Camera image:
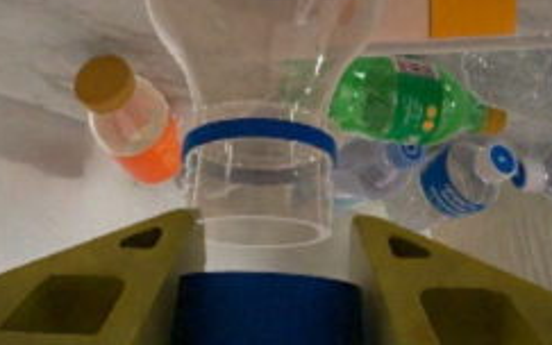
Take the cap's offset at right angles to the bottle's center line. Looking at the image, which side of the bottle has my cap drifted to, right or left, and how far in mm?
Right, 2 mm

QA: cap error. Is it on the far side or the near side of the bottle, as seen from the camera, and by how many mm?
Near side, 5 mm

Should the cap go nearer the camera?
No
